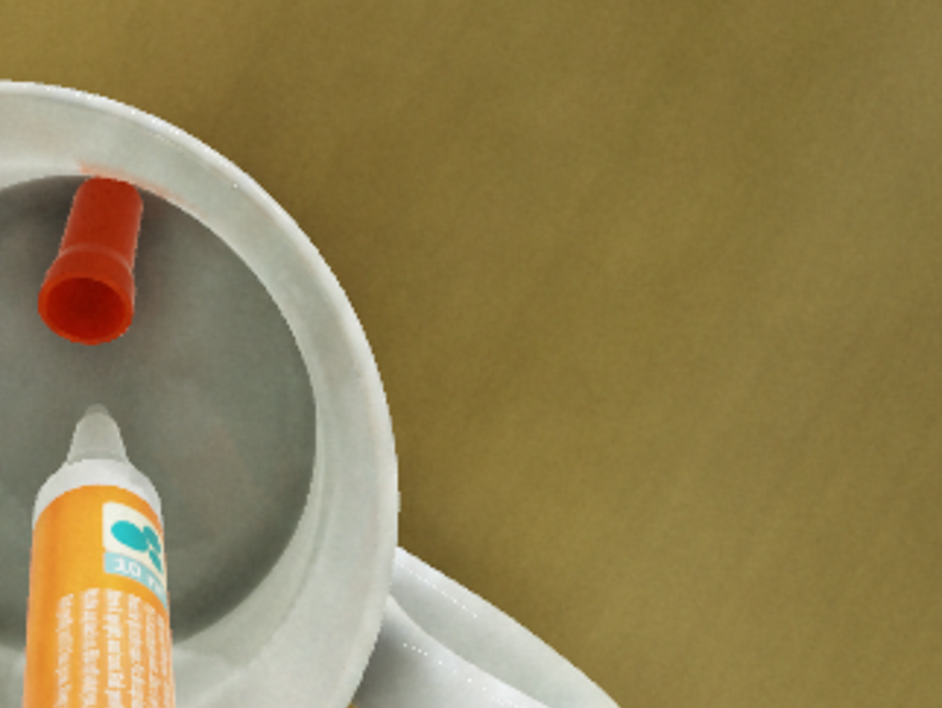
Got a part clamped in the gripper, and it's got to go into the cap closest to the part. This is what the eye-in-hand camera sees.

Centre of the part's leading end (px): [96, 412]
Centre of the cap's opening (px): [85, 308]
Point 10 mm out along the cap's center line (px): [75, 353]
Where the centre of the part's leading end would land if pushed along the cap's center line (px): [113, 323]
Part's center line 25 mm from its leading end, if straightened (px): [70, 552]
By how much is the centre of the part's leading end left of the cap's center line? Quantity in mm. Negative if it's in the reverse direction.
-5
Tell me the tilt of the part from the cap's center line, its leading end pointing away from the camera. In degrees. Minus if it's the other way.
17
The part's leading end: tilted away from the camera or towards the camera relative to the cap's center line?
Away
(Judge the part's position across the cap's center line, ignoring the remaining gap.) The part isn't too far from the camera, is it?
Yes, it is.
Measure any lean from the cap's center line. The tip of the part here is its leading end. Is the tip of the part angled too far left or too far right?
Too far left
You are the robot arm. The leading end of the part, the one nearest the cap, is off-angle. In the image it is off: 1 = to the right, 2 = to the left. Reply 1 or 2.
2
